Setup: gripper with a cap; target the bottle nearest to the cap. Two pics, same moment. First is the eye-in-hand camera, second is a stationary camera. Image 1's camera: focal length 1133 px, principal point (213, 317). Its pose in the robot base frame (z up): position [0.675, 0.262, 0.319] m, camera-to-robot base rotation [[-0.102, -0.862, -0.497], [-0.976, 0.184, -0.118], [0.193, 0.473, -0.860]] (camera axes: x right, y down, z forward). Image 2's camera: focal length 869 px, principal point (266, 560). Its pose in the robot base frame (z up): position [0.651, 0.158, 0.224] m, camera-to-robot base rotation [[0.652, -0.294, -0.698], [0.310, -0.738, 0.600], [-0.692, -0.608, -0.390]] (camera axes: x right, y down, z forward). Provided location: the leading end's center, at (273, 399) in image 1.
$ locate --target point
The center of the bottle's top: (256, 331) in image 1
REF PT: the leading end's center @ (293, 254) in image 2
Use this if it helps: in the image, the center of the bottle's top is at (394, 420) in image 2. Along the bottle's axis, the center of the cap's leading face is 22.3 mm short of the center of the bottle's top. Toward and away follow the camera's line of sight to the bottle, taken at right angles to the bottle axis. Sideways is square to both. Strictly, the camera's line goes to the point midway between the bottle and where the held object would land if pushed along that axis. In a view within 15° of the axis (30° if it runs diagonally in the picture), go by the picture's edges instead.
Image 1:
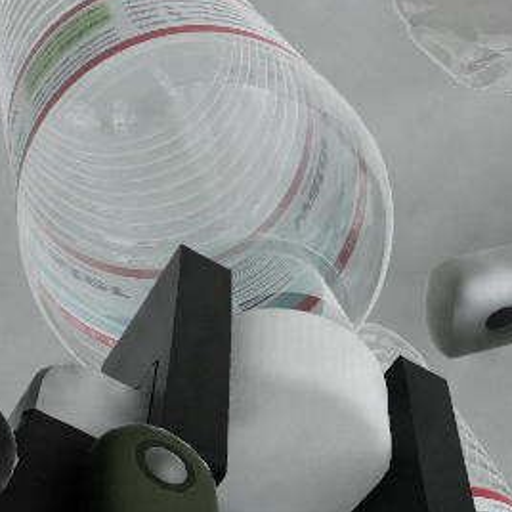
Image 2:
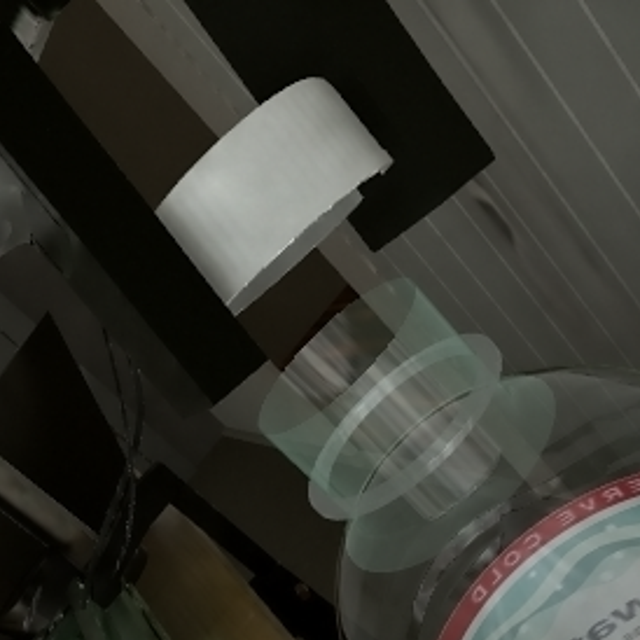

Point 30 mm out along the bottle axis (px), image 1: (313, 453)
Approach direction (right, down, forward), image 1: [-0.19, -0.47, 0.86]
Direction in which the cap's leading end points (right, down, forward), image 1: [0.05, -0.58, 0.81]
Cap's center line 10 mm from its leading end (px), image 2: (233, 180)
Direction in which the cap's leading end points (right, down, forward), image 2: [0.65, 0.74, 0.16]
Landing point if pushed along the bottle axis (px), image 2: (421, 394)
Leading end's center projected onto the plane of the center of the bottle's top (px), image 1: (235, 314)

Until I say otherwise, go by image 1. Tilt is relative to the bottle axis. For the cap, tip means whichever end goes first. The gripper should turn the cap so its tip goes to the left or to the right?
So the tip goes to the left.

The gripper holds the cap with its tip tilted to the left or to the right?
The tip is tilted to the right.

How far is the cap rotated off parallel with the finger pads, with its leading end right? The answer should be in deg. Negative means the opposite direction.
-1

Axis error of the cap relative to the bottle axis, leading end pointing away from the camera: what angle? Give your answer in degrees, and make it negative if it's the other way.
-1

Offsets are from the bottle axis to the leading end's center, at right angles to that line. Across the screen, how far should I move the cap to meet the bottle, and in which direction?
2 mm to the right

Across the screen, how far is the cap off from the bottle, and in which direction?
2 mm to the left

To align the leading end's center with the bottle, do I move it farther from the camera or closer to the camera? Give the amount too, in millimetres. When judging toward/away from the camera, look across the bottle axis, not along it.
Farther, 4 mm

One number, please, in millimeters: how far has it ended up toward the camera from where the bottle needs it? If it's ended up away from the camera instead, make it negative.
+4 mm
